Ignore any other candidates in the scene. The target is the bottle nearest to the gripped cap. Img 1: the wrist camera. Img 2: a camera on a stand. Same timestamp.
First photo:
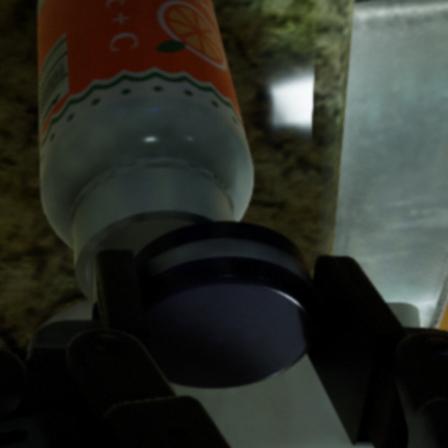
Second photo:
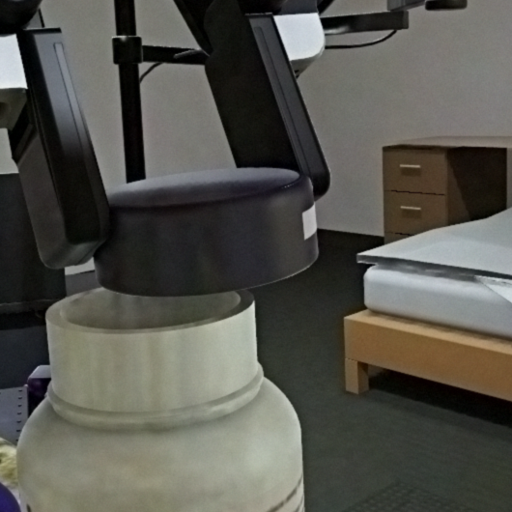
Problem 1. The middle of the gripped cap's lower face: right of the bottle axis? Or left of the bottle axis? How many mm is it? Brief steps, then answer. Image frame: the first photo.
Leading end at (214, 284), bottle at (157, 268)
Gap along the axis ≈ 4.9 mm
Pushed straight on, it lands at (211, 266)
Its miss has a component of 53.6 px right
Scale that way ≈ 4.63 px/mm
Offset = 53.6 / 4.63 = 11.6 mm
Answer: 11.6 mm right

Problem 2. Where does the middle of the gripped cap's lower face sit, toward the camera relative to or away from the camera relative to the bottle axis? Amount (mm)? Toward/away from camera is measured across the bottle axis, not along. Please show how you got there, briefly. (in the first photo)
The first photo: leading end at (214, 284), bottle at (157, 268)
The second photo: leading end at (208, 265), bottle at (151, 303)
Let g be the gap along the axis, d the offset away from the first photo's camera, and s the offset to the right in the first photo
s ≈ 11.6 mm
In the first photo it looks 4.9 mm out along the axis: 0.76 g + 0.64 d - 0.03 s = 4.9
In the second photo it looks 6.0 mm out along the axis: 0.97 g - 0.2 d + 0.15 s = 6.0
Solving: g = 4.9 mm, d = 2.4 mm
Answer: 2.4 mm away
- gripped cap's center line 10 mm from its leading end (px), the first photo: (218, 321)
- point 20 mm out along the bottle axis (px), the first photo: (167, 343)
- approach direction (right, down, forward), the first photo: [-0.05, -0.77, 0.64]
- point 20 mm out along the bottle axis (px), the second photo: (142, 189)
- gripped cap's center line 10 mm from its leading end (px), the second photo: (201, 211)
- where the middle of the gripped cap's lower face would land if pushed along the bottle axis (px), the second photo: (209, 291)

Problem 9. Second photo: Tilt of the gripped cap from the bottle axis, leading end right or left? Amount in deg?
3 deg right

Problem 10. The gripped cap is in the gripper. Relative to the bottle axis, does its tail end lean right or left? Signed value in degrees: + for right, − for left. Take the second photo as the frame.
-3
